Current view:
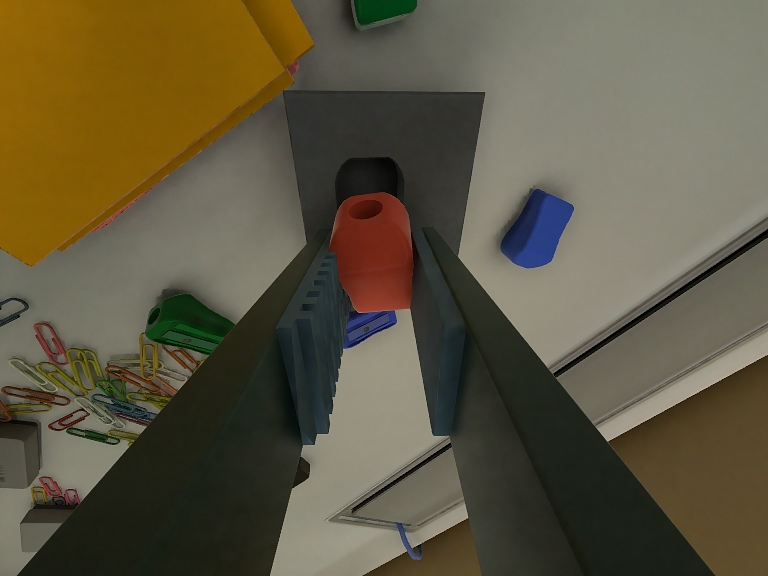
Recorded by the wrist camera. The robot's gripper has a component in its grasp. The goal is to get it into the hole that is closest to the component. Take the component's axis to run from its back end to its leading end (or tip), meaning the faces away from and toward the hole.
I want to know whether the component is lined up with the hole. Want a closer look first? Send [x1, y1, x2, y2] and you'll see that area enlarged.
[310, 100, 550, 340]
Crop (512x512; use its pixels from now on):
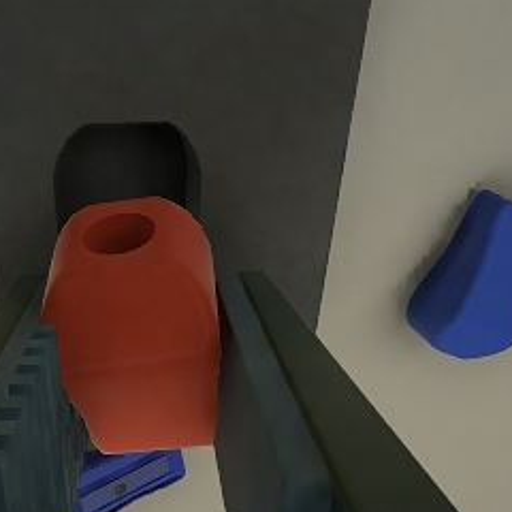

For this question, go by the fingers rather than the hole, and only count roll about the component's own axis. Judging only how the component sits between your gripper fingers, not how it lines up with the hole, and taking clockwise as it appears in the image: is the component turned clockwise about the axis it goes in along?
No

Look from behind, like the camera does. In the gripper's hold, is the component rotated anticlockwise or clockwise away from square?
It's rotated anticlockwise by 7.9 degrees.

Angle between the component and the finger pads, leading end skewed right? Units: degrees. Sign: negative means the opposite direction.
1.2

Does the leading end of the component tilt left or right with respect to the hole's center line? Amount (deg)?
right, 12.5 degrees

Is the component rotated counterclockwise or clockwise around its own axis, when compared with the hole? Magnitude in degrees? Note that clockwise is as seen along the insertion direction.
counterclockwise, 9.8 degrees

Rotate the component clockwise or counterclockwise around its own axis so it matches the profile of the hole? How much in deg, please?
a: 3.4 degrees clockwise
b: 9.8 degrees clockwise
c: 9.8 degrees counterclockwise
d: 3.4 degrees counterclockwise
b

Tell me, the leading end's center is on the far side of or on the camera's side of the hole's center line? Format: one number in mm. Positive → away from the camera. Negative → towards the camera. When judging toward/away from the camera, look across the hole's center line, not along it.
3

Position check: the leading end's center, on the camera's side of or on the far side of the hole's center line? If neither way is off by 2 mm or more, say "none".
far side

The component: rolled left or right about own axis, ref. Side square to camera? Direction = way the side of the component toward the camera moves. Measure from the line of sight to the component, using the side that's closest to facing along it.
left

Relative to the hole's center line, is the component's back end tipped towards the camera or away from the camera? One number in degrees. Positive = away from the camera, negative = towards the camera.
10.9

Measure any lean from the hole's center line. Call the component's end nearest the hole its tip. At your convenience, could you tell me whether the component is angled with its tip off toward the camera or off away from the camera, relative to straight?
Toward

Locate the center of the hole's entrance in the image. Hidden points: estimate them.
[130, 251]

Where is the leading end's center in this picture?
[145, 316]

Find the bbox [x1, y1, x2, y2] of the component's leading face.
[56, 196, 223, 406]

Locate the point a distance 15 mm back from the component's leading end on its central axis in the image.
[143, 397]

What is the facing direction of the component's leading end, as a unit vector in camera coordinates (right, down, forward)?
[0.01, -0.74, 0.68]

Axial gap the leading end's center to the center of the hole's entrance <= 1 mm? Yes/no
no

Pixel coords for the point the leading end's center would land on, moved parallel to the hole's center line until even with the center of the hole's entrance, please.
[131, 270]
